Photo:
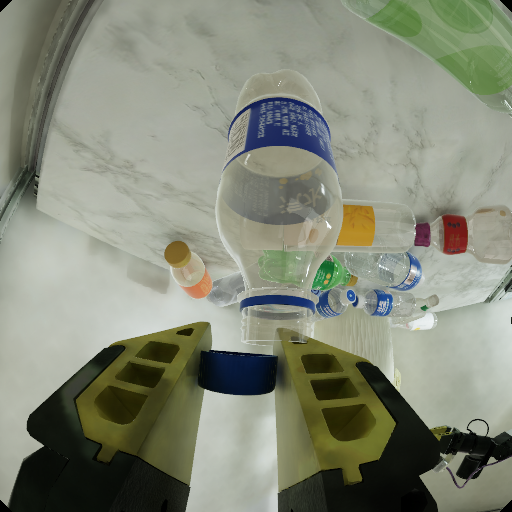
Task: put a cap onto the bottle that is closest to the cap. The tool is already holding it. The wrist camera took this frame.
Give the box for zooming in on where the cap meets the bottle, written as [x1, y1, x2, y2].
[130, 190, 390, 450]
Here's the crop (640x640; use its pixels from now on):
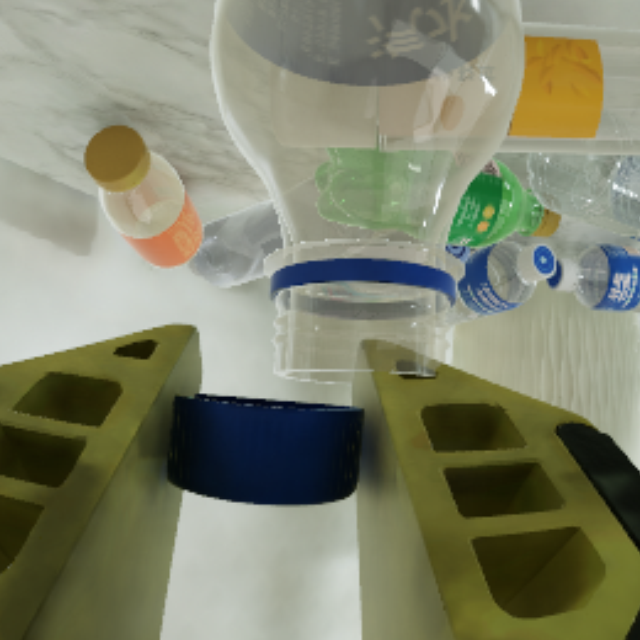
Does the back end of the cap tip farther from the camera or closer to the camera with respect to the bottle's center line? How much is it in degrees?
Farther, 4°
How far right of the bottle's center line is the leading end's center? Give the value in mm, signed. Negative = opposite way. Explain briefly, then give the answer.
Leading end at [265, 402], bottle at [359, 379]
Gap along the axis ≈ 4.4 mm
Pushed straight on, it lands at [268, 372]
Its miss has a component of 92.2 px left
Scale that way ≈ 6.95 px/mm
Offset = 92.2 / 6.95 = 13.3 mm
Final answer: -13.3
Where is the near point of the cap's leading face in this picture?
[256, 405]
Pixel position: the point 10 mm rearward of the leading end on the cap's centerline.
[260, 469]
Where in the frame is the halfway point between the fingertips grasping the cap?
[269, 359]
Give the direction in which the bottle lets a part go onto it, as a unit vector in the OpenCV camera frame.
[0.07, -0.90, 0.42]
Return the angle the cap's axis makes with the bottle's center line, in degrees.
4°
